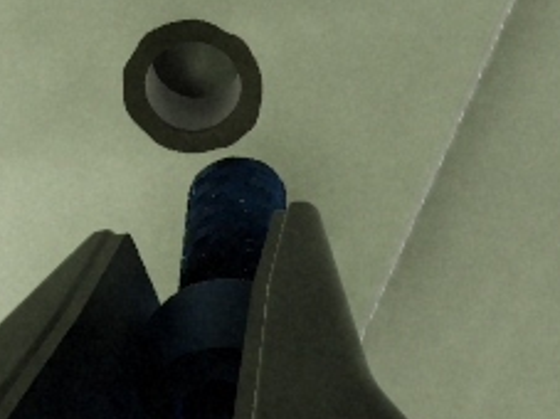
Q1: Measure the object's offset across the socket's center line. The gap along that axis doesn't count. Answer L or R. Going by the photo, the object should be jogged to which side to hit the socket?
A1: L
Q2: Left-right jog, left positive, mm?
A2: 5 mm
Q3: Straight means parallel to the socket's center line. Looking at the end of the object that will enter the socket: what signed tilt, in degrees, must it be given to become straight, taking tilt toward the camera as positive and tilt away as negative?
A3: -11°
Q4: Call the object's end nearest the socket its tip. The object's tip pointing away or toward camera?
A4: toward
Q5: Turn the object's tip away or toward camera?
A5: away
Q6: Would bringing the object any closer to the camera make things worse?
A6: No
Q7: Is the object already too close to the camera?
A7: No
